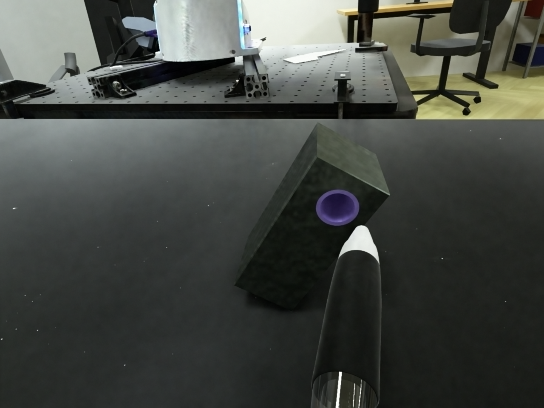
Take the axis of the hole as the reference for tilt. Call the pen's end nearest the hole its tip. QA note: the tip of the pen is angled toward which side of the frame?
Right

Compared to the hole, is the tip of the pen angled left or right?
Right.

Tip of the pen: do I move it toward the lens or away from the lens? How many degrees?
Toward the lens, 8°

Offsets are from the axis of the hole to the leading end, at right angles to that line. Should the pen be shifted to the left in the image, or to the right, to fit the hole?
It should be shifted to the left.

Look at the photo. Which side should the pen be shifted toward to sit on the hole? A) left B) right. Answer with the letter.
A

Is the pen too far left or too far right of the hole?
right
